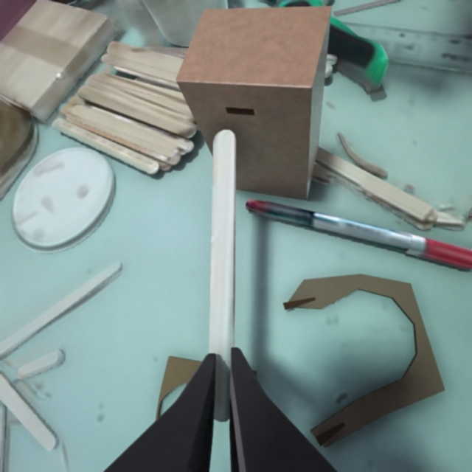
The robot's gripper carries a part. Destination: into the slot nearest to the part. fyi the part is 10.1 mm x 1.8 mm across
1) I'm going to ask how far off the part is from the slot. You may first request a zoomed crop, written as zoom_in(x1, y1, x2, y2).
zoom_in(170, 90, 290, 210)
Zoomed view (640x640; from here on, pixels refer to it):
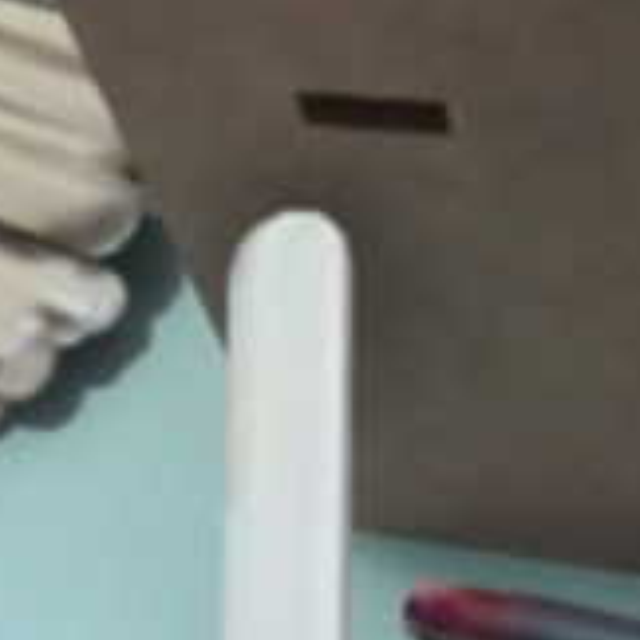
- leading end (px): [290, 217]

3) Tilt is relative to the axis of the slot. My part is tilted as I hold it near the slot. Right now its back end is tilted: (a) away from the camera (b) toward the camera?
a

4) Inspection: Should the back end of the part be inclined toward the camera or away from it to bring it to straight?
The back end should be inclined 3° toward the camera.
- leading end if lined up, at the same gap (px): [355, 171]
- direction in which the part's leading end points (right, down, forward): [0.01, -0.98, 0.18]

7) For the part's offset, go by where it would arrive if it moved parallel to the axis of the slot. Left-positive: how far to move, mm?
-4 mm

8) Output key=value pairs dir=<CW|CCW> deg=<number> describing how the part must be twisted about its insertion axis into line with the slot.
dir=CW deg=11

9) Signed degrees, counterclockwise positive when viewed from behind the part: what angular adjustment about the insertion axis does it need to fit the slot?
-11

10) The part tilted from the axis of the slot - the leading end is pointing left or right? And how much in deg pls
16° left

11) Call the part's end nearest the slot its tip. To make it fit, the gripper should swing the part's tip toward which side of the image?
Right
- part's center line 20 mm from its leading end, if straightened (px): [218, 434]
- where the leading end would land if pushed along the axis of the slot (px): [308, 162]
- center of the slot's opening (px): [373, 113]

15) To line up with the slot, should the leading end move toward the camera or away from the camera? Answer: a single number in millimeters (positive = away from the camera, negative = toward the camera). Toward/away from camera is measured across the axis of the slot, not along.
-8
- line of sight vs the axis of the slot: 52°
